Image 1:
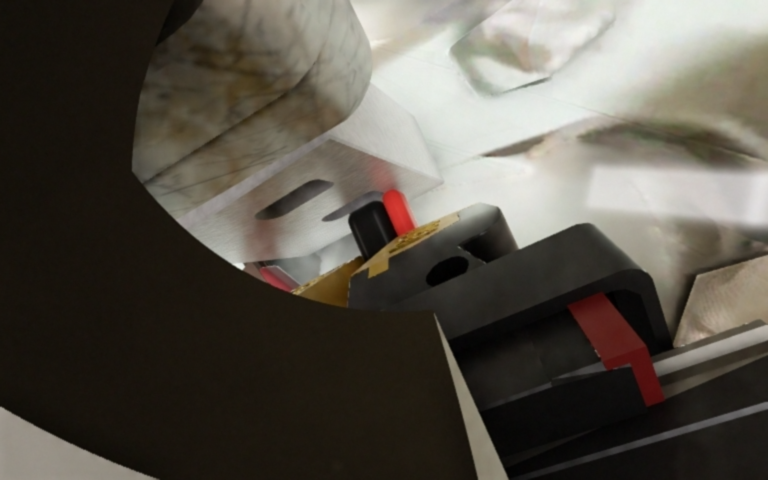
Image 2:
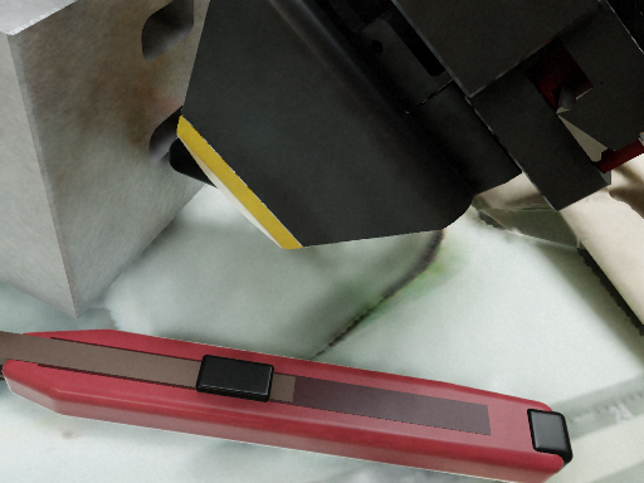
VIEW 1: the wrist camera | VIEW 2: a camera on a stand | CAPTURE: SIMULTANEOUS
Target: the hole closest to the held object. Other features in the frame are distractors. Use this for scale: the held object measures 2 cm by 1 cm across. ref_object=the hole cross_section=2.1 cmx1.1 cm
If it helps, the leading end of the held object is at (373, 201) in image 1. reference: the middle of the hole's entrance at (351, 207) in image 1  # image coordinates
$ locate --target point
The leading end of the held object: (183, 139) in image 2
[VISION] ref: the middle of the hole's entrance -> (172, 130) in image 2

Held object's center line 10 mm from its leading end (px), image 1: (385, 229)
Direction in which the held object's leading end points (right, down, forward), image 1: [-0.39, -0.91, 0.16]
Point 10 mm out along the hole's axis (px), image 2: (205, 144)
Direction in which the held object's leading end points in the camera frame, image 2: [-0.91, -0.39, 0.17]
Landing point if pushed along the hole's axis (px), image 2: (183, 139)
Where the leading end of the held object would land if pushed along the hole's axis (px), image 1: (373, 201)

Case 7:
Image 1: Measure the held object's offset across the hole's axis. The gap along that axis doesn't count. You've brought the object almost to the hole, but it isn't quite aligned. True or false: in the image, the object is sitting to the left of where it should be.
False

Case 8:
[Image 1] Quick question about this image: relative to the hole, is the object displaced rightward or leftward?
It's displaced rightward.

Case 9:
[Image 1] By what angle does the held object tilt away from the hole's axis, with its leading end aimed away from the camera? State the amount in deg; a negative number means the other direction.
0.6

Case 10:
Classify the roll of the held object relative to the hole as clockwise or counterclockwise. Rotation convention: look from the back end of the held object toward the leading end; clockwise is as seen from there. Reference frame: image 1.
Clockwise

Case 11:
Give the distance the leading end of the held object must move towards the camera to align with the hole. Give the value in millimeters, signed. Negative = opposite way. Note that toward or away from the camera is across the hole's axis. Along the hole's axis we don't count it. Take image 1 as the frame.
3.6

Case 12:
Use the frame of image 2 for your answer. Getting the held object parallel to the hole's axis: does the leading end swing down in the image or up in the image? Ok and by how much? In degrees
Up, 0.7 deg
